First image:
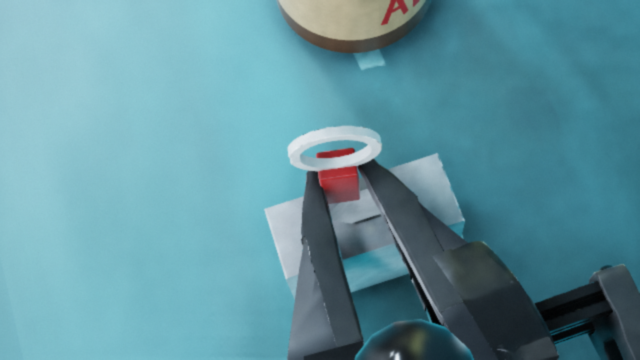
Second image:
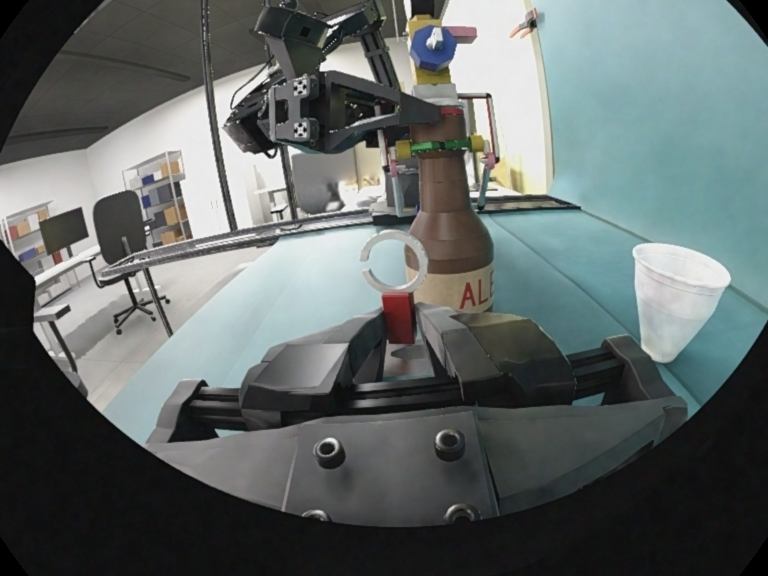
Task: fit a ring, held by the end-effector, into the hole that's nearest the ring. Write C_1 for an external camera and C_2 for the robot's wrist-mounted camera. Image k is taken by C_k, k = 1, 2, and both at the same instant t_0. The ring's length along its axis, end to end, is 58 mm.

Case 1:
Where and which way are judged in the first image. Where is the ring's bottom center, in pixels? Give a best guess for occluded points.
(341,189)

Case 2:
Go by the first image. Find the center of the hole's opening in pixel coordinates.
(367,204)

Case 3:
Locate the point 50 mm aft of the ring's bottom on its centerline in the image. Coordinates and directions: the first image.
(333,140)

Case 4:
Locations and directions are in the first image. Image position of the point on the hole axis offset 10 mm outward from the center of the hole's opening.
(367,195)

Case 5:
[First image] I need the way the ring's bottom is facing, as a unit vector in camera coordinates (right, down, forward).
[0.07, 0.33, 0.94]

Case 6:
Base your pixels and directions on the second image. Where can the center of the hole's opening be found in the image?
(419,351)

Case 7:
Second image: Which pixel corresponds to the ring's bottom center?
(403,339)

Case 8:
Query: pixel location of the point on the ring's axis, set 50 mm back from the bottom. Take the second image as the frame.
(391,247)

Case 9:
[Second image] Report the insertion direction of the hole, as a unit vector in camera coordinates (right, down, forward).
[0.12, 0.91, 0.40]

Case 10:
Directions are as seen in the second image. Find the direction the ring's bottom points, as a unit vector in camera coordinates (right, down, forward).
[0.13, 0.90, 0.42]

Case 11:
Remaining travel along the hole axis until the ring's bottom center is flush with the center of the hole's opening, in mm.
3 mm

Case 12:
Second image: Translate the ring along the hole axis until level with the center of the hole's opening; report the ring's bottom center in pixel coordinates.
(403,343)

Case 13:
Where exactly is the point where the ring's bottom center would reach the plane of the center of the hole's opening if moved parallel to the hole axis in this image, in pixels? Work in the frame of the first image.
(341,191)

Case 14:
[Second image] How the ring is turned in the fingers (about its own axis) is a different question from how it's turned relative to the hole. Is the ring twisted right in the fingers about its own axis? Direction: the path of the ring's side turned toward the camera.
No

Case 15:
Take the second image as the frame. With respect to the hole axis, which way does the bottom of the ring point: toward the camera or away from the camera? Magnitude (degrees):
Away, 1°

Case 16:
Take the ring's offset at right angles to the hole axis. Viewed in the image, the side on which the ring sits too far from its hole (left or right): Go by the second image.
Left

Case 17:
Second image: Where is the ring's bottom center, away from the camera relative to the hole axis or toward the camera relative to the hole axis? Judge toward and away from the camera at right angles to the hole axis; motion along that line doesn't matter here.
Away

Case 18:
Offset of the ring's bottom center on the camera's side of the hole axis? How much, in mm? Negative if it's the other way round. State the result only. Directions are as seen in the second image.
-8

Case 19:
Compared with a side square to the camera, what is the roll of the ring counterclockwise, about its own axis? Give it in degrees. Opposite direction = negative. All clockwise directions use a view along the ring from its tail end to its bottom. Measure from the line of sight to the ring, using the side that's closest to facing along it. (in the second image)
-14
